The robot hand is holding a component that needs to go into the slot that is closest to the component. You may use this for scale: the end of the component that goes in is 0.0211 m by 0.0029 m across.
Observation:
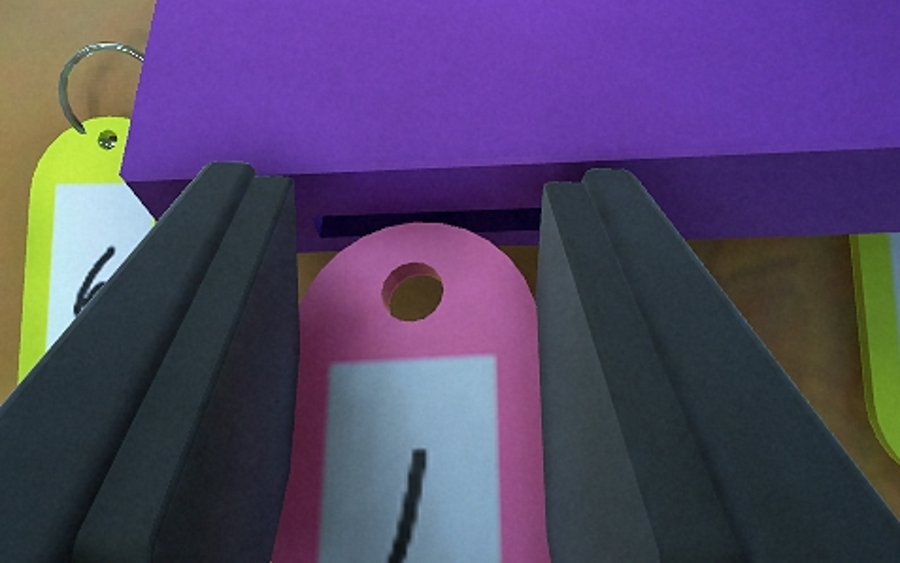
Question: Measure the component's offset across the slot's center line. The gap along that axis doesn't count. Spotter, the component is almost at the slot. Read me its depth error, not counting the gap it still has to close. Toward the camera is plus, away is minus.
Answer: +2 mm

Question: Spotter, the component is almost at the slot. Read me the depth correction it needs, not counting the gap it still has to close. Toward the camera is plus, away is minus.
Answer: -2 mm

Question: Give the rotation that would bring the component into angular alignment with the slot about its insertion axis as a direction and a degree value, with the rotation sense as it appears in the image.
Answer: clockwise 4.7 deg

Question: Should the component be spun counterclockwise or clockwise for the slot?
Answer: Clockwise

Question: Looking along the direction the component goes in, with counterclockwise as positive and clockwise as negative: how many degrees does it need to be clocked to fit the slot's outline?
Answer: -4.7°

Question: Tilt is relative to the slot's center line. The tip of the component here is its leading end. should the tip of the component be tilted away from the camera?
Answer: yes

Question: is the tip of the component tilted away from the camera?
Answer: no

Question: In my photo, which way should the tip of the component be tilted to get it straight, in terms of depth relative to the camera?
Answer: Away from the camera

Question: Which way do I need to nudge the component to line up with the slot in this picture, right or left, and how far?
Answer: Right, 2 mm

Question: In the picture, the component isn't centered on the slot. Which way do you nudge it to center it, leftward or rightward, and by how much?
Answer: Rightward, 2 mm
